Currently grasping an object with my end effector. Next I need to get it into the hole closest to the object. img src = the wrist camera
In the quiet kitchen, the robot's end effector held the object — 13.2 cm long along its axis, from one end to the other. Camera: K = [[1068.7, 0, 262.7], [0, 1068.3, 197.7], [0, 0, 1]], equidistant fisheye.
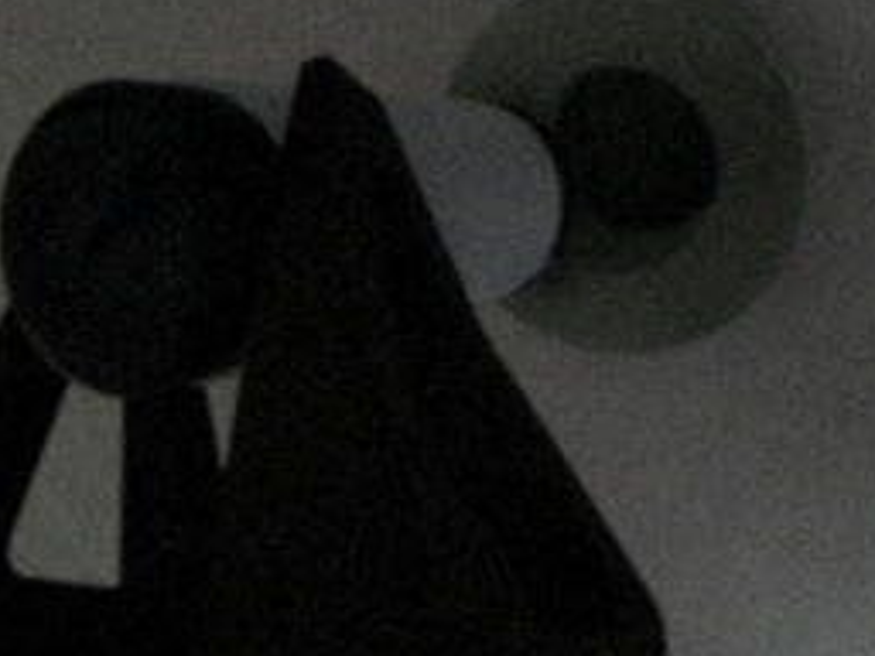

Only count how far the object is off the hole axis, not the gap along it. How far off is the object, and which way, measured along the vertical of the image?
9.1 mm toward the bottom

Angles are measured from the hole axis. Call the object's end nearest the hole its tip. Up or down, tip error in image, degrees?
Down 10°

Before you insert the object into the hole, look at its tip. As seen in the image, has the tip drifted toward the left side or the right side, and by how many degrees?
The right side, 2 degrees

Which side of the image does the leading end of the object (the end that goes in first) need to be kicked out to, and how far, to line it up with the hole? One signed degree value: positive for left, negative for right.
2°

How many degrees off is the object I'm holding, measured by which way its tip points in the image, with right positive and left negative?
2°

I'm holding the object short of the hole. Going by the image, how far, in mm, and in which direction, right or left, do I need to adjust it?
27.6 mm, right
